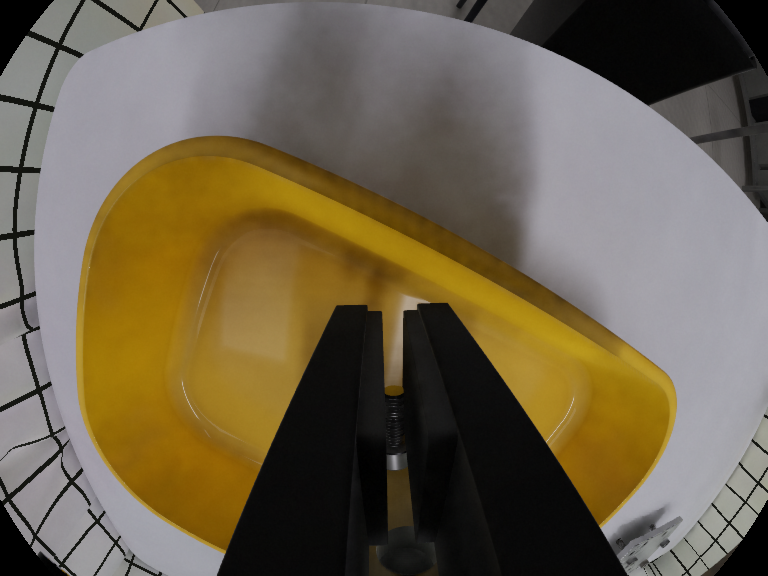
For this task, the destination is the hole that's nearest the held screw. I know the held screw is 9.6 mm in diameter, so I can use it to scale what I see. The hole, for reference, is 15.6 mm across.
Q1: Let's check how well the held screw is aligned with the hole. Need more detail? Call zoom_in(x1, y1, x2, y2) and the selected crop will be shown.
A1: zoom_in(250, 286, 540, 576)
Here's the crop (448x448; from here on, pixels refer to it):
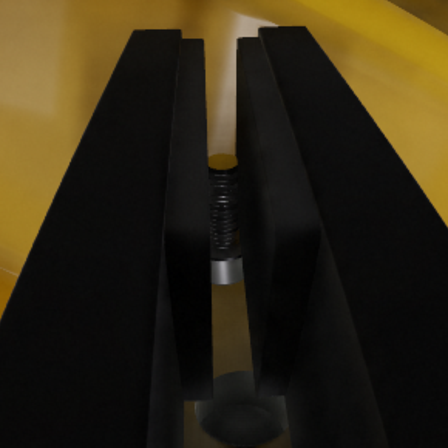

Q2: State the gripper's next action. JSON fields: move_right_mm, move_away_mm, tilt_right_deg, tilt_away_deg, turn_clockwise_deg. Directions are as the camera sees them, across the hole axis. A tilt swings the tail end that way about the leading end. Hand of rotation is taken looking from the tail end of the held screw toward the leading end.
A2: {"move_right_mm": 5.1, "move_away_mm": -16.9, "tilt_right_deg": 1, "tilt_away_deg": 0, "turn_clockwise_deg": 0}

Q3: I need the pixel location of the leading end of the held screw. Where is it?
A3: (222, 267)

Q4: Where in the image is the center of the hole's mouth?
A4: (244, 407)

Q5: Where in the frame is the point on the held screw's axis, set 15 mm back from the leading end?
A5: (222, 194)

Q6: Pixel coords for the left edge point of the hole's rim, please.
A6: (194, 404)

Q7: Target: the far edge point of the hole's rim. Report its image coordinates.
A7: (246, 370)

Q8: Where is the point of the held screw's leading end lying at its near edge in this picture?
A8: (220, 287)

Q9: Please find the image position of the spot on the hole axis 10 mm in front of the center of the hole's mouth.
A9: (248, 376)

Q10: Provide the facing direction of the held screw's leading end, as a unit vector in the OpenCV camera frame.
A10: [0.02, 0.98, 0.18]

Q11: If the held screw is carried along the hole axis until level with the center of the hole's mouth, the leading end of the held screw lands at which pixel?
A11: (220, 331)
